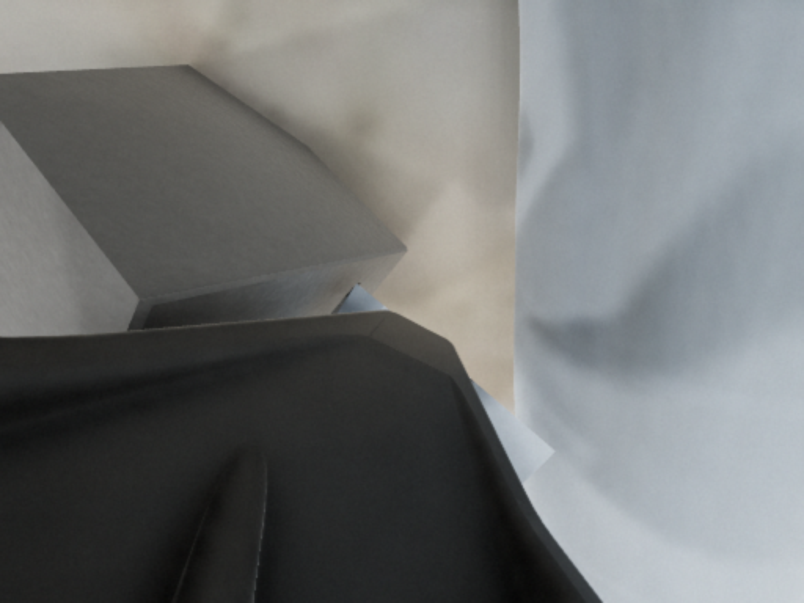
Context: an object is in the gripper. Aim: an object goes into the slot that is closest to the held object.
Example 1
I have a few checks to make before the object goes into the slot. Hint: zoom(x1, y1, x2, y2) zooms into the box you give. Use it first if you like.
zoom(200, 230, 390, 420)
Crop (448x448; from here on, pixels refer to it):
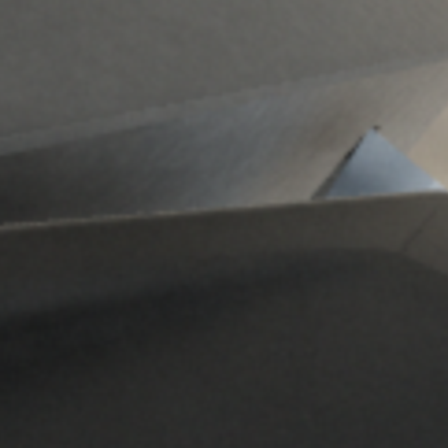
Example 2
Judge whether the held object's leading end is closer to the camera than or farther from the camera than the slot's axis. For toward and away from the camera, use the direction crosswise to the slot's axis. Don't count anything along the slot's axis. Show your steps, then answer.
Leading end at (297, 225), slot at (304, 215)
Gap along the axis ≈ 2.5 mm
Pushed straight in, it lands at (273, 197)
Its miss has a component of 33.3 px closer to the camera
Scale that way ≈ 4.0 px/mm
Offset = 33.3 / 4.0 = 8.3 mm
Final answer: Closer
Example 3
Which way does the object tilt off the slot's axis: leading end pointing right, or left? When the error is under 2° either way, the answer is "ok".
Left
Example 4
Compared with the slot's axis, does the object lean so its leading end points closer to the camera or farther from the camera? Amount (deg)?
Closer, 5°
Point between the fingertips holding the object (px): (414, 342)
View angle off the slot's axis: 75°
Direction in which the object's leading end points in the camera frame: [-0.73, -0.67, 0.08]
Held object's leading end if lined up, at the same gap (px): (325, 239)
